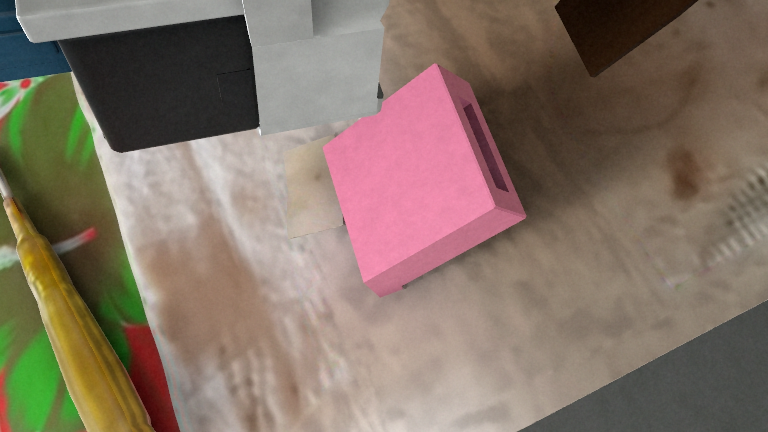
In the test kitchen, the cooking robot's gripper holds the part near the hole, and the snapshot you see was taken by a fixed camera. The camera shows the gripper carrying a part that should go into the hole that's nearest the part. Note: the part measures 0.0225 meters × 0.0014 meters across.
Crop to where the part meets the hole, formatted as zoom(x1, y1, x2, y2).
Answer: zoom(320, 0, 630, 310)
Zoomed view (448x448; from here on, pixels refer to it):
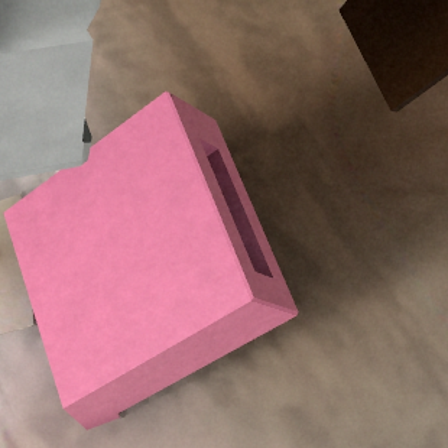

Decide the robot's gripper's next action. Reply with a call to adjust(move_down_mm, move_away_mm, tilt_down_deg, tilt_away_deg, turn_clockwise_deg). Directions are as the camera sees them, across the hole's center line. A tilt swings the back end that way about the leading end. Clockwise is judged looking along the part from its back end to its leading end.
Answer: adjust(8.1, 13.2, 8, 16, 0)

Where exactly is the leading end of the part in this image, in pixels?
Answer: x=367, y=59

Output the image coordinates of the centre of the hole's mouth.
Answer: x=235, y=207

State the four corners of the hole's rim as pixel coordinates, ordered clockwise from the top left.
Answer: x=199, y=137, x=218, y=148, x=273, y=278, x=254, y=271

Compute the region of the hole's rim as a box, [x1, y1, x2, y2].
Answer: [199, 137, 273, 278]

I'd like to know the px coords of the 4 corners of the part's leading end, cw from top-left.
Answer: x=338, y=9, x=344, y=11, x=397, y=112, x=391, y=111

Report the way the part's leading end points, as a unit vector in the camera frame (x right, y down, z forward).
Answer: [-0.52, 0.48, 0.71]

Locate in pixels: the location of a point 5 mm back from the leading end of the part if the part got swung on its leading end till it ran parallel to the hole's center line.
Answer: x=397, y=39
